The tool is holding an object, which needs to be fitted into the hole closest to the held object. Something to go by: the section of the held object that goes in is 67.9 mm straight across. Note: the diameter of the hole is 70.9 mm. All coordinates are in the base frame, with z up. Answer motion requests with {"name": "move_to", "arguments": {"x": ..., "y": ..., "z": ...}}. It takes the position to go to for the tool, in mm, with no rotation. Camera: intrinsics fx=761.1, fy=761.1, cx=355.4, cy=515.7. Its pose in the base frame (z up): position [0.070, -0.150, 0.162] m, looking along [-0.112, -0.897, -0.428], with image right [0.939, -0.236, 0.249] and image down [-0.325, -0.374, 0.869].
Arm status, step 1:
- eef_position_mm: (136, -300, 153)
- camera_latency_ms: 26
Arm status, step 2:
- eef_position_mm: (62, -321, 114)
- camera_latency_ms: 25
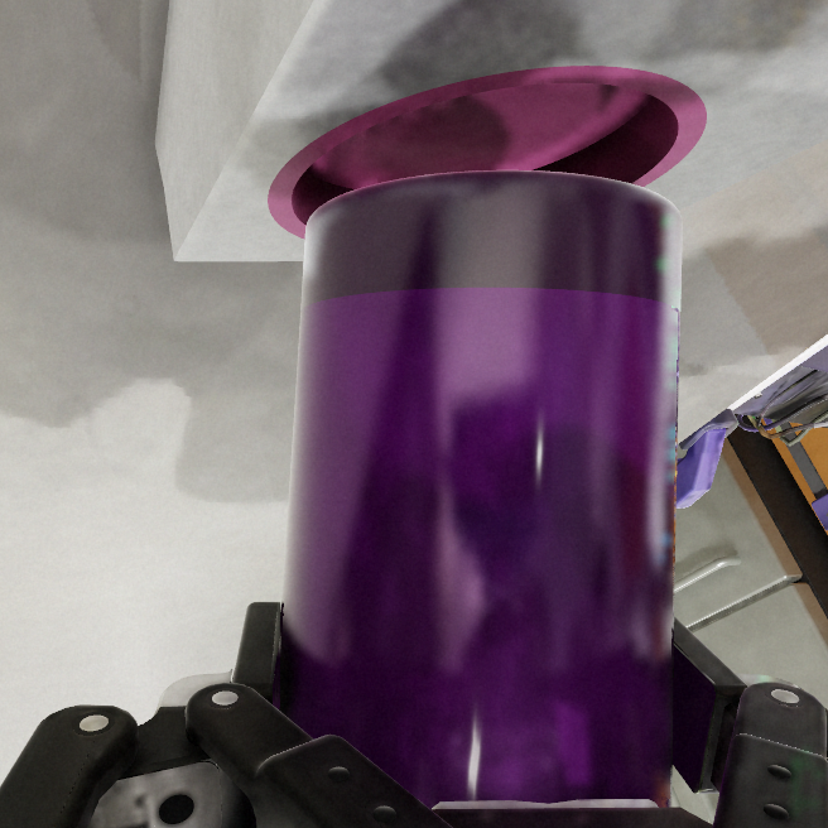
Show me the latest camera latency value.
25 ms
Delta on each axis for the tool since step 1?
(-74, -21, -39)
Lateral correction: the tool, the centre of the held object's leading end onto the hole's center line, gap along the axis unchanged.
{"name": "move_to", "arguments": {"x": 61, "y": -325, "z": 112}}
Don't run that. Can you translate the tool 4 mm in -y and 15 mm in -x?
{"name": "move_to", "arguments": {"x": 47, "y": -325, "z": 114}}
